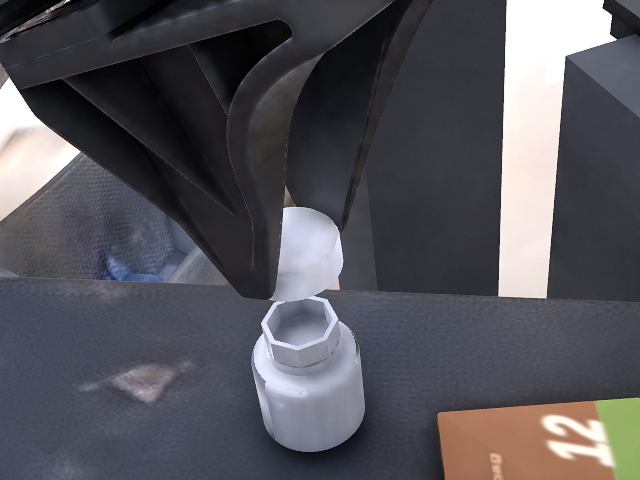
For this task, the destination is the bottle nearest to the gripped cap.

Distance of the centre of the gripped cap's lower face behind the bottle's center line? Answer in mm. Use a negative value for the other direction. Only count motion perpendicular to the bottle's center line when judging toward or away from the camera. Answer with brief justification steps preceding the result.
Bottom at (293, 269), bottle at (299, 320)
Gap along the axis ≈ 21.4 mm
Pushed straight on, it lands at (303, 323)
Its miss has a component of 3.4 px toward the viewer
Scale that way ≈ 2.57 px/mm
Offset = 3.4 / 2.57 = 1.3 mm
So: -1.3

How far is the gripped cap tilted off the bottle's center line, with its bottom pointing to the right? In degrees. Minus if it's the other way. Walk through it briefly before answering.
Bottom at (293, 269)
10 mm back along its center line: (287, 241)
If it were straight, that would be at (288, 241)
The difference has a component of 1.0 px to the left
At about 3.85 px/mm, that's 1.0 / 3.85 = 0.3 mm
Its top leans asin(0.3 / 10) = 2° that way, so its bottom points to the right
So: 2

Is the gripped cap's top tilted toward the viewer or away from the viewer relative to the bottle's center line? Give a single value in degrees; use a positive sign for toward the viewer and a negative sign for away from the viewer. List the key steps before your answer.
Bottom at (293, 269)
10 mm back along its center line: (287, 241)
If it were straight, that would be at (288, 241)
The difference has a component of 0.4 px away from the viewer
At about 2.55 px/mm, that's 0.4 / 2.55 = 0.2 mm
Its top leans asin(0.2 / 10) = 1° that way, so its bottom points toward the viewer
So: -1

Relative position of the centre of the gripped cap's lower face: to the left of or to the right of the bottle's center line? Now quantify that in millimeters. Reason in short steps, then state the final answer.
Bottom at (293, 269), bottle at (299, 320)
Gap along the axis ≈ 21.4 mm
Pushed straight on, it lands at (303, 323)
Its miss has a component of 3.5 px to the right
Scale that way ≈ 3.53 px/mm
Offset = 3.5 / 3.53 = 1.0 mm
So: 1.0 mm right
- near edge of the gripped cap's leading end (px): (300, 304)
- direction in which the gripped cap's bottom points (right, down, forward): [0.14, 0.74, 0.66]
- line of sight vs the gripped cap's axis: 48°
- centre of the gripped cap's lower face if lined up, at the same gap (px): (289, 266)
